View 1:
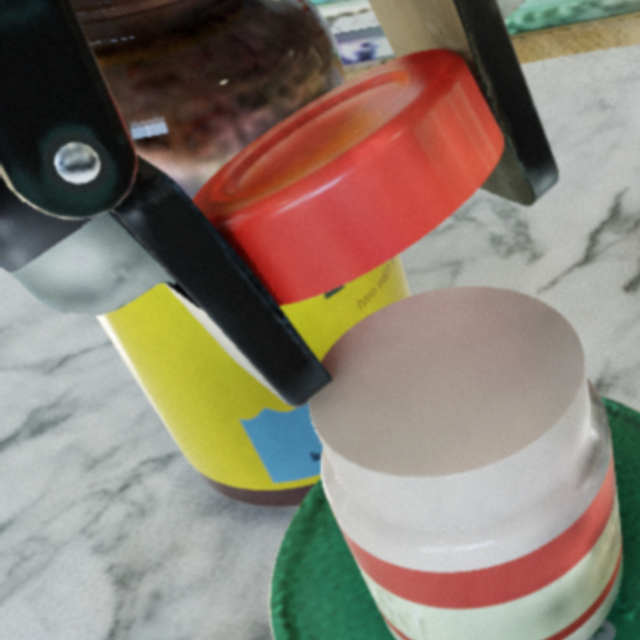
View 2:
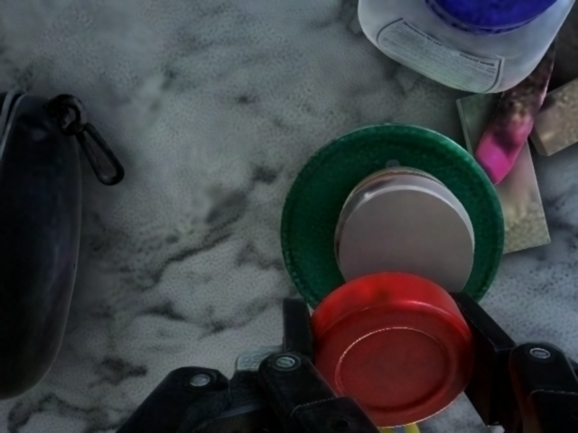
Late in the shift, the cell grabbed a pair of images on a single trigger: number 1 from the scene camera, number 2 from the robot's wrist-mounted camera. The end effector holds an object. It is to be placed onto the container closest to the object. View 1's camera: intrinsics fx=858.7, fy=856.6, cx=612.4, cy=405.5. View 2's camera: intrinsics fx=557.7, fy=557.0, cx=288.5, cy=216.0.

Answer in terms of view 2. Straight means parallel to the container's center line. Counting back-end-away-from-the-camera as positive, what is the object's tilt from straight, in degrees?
21 degrees
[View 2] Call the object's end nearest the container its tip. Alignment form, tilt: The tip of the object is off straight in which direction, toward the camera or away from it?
The tip is off straight by 21° toward the camera.
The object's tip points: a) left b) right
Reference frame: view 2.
a
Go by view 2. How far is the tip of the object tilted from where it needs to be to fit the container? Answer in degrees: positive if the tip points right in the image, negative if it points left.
-8°
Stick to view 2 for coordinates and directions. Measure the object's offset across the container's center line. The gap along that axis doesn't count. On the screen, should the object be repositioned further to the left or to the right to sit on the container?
It should be repositioned further to the right.
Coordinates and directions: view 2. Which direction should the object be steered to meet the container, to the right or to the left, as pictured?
It should be steered to the right.
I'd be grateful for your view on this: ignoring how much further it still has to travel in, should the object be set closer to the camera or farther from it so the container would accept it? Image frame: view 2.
closer
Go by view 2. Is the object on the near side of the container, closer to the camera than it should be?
No
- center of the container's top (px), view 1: (447, 370)
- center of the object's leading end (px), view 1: (373, 210)
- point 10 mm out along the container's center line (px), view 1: (432, 317)
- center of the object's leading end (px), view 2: (383, 336)
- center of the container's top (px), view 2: (405, 255)
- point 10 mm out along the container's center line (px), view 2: (406, 263)
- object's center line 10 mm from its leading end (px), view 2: (390, 362)
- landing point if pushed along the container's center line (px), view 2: (382, 317)
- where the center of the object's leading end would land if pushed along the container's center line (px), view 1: (399, 295)
